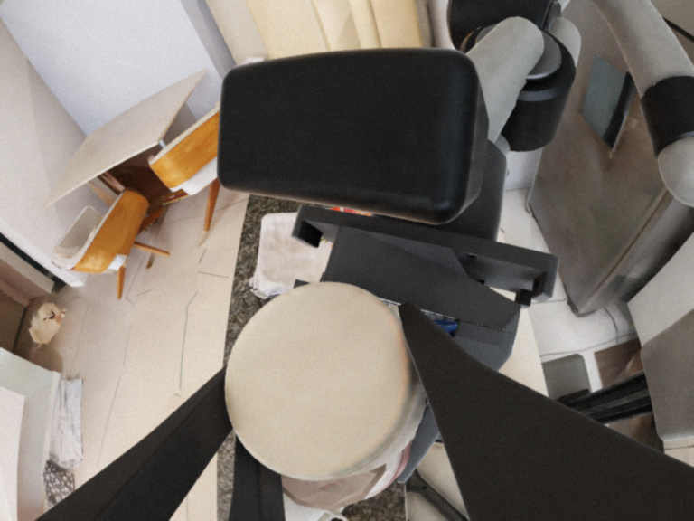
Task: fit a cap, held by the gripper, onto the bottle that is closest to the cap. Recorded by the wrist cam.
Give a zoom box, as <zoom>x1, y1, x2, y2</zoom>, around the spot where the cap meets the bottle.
<zoom>140, 111, 550, 521</zoom>
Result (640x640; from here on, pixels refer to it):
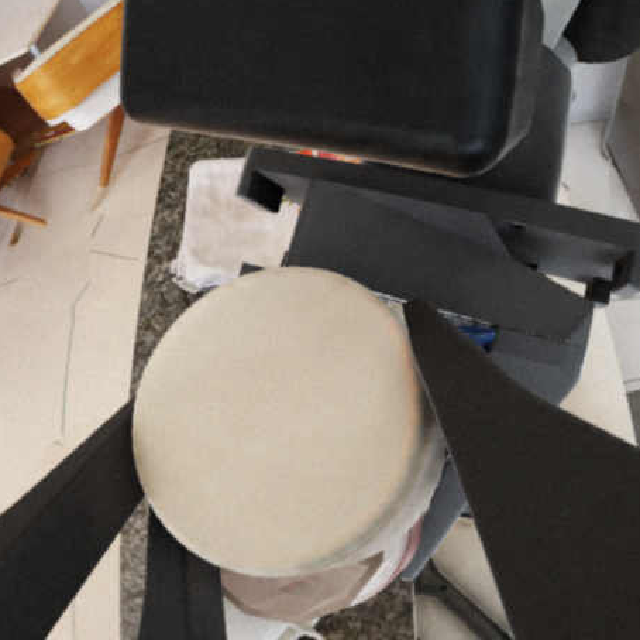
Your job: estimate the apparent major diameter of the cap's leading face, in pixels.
246 px
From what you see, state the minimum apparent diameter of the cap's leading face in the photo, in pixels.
232 px
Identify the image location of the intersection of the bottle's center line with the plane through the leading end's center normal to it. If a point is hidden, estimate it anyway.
(273, 525)
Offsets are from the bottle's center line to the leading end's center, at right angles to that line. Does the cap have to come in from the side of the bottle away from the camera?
No
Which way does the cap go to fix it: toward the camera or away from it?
Away from the camera, 3.9 mm.
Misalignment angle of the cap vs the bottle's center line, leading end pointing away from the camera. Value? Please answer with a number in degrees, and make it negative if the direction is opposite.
-4
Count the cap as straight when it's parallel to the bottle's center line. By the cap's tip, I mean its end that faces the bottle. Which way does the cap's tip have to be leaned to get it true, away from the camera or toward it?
Away
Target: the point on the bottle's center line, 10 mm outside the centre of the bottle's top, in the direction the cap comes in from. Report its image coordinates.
(260, 525)
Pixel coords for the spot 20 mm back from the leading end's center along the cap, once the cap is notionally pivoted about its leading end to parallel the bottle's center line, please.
(276, 417)
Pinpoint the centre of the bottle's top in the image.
(282, 524)
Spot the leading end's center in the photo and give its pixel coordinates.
(318, 442)
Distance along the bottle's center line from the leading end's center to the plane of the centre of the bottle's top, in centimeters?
0.43 cm
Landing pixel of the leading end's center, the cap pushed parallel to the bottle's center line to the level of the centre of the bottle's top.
(325, 445)
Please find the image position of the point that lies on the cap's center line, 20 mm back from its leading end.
(266, 414)
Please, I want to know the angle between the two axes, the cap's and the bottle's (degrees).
4°
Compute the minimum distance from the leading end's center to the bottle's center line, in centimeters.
1.51 cm
